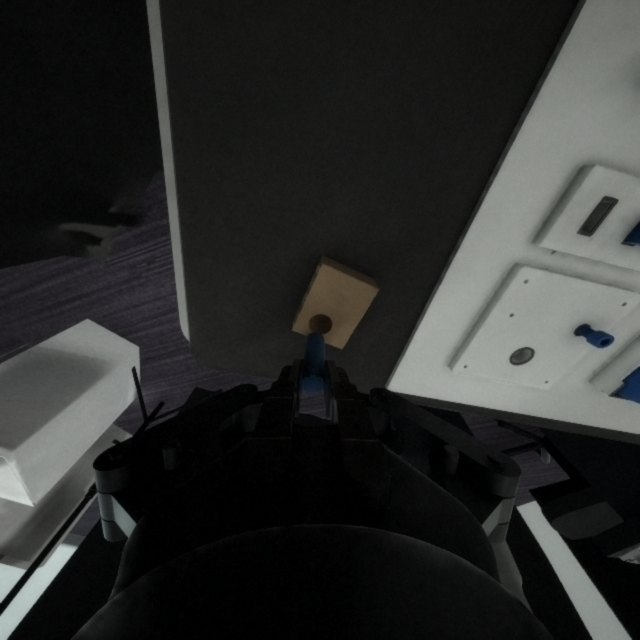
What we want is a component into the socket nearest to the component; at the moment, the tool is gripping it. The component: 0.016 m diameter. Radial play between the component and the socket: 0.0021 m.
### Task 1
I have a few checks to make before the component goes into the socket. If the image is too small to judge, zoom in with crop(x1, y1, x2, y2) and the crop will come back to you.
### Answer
crop(230, 280, 360, 410)
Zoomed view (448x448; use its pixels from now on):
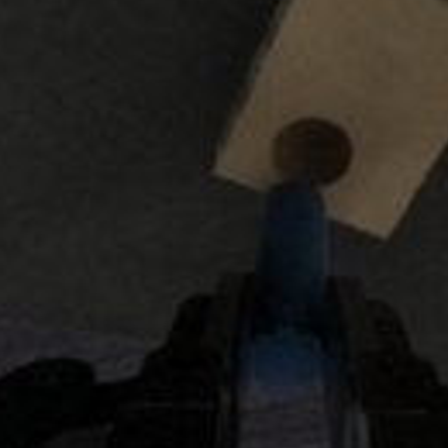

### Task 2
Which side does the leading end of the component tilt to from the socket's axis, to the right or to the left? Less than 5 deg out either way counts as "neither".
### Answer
neither

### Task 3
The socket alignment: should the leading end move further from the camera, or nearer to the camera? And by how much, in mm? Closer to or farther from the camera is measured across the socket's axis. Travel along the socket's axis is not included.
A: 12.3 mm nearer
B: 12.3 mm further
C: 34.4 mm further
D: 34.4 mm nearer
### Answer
A

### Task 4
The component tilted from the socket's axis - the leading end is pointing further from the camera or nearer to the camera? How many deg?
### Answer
Nearer, 2 deg

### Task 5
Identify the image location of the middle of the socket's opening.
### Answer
(311, 153)

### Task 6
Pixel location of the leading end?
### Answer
(293, 205)

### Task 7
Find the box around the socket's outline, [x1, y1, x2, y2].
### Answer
[270, 117, 352, 188]

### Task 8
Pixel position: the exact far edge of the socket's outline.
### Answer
(309, 188)

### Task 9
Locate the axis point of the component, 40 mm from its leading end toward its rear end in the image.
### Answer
(287, 323)

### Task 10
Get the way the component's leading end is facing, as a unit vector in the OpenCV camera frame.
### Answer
[0.01, -0.52, 0.86]

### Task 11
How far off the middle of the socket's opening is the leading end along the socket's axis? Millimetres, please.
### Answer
4.9 mm

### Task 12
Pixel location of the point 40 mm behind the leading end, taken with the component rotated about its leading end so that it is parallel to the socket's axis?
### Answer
(286, 319)

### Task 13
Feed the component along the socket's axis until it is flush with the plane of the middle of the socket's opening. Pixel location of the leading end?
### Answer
(294, 194)
